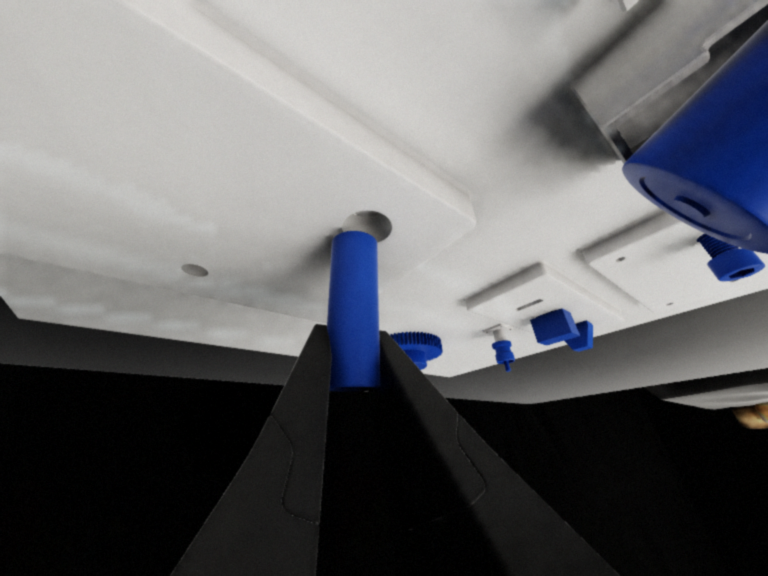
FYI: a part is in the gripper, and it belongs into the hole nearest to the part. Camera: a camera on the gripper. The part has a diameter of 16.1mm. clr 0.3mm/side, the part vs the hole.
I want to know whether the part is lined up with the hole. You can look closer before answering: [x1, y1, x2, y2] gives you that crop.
[240, 150, 500, 410]
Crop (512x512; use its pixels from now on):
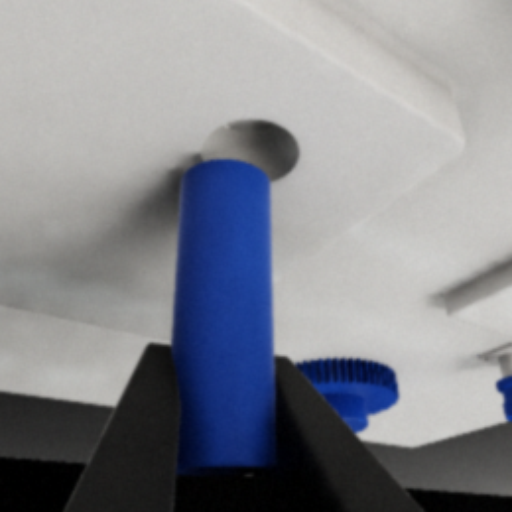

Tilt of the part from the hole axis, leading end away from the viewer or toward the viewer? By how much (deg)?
toward, 5°

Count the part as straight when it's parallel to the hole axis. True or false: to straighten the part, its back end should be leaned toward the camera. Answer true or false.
true

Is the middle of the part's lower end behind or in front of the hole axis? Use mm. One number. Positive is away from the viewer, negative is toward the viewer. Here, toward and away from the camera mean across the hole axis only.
5.5

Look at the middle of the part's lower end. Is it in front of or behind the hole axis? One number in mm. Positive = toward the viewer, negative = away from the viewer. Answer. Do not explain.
-5.5

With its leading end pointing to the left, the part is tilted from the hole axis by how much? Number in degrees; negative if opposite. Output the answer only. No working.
-1

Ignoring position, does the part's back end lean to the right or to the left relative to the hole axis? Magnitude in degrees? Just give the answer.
left, 1°
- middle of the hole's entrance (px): [250, 155]
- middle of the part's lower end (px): [226, 183]
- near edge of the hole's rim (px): [251, 119]
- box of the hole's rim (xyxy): [201, 120, 298, 185]
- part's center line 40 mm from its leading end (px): [221, 407]
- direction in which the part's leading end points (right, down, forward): [-0.03, -0.91, 0.42]
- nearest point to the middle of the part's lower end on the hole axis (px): [250, 163]
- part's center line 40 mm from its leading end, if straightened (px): [226, 401]
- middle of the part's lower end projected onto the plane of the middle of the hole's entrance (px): [226, 176]
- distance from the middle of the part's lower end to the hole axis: 7.0 mm
